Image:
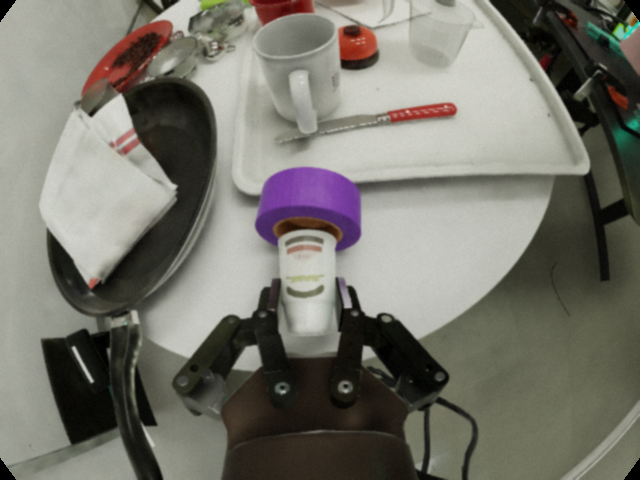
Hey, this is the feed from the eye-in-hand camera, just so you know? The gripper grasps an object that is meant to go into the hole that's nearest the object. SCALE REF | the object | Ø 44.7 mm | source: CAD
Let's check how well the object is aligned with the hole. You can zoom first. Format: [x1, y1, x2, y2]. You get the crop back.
[230, 200, 400, 370]
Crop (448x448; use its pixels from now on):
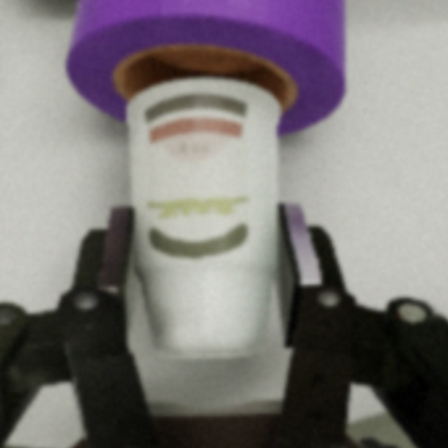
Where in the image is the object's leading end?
(203, 109)
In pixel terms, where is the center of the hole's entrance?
(204, 89)
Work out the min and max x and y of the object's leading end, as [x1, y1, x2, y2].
[126, 76, 279, 137]
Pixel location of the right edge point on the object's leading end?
(279, 109)
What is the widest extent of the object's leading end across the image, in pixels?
153 px
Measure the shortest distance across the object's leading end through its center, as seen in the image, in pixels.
61 px
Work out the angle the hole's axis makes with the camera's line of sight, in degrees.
64.7 deg
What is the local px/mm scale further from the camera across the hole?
1.5
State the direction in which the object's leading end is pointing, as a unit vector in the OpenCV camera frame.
[-0.04, -0.92, 0.40]
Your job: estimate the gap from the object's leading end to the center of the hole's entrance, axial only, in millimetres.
4.1 mm
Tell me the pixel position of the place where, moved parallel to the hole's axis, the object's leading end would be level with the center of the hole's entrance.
(204, 97)
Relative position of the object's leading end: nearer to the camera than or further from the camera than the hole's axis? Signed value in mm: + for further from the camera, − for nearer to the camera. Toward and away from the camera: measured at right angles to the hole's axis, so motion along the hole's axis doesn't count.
5.0
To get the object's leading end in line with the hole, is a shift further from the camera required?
No
